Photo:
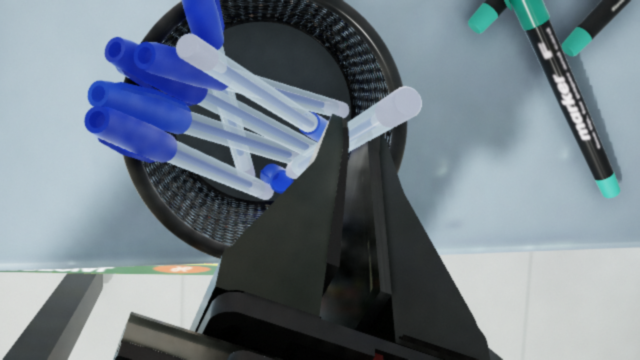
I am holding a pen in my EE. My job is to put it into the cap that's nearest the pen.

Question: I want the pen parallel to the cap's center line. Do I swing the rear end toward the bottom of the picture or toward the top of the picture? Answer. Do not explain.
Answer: down
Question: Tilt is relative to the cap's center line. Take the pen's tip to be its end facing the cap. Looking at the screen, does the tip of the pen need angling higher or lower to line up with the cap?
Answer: Higher
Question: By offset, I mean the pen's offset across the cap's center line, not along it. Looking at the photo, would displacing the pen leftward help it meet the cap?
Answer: Yes
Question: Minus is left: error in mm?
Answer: 2 mm
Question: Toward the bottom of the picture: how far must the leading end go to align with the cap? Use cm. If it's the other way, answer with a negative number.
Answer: 0.3
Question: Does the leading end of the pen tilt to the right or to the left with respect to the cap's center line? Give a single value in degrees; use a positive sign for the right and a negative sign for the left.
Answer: -6
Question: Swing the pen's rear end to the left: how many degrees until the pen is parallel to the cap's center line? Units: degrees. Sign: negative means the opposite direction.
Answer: 6
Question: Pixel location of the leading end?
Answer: (286, 175)
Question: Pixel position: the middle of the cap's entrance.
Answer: (281, 181)
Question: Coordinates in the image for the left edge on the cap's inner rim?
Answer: (272, 181)
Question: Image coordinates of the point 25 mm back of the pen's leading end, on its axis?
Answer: (301, 165)
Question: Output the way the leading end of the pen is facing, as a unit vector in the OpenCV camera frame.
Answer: [-0.26, 0.13, 0.96]
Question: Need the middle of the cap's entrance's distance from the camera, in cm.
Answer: 29.5 cm
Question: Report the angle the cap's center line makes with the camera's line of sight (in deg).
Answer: 9
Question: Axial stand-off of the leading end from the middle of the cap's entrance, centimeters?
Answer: Unclear when looking along the axis: probably 0 to 2.7 cm. A look from the side would settle it.
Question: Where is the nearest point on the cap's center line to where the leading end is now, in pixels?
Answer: (282, 181)
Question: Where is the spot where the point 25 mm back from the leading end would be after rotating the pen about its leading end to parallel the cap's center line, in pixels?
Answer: (294, 181)
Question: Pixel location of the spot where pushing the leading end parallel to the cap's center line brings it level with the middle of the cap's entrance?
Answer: (286, 174)
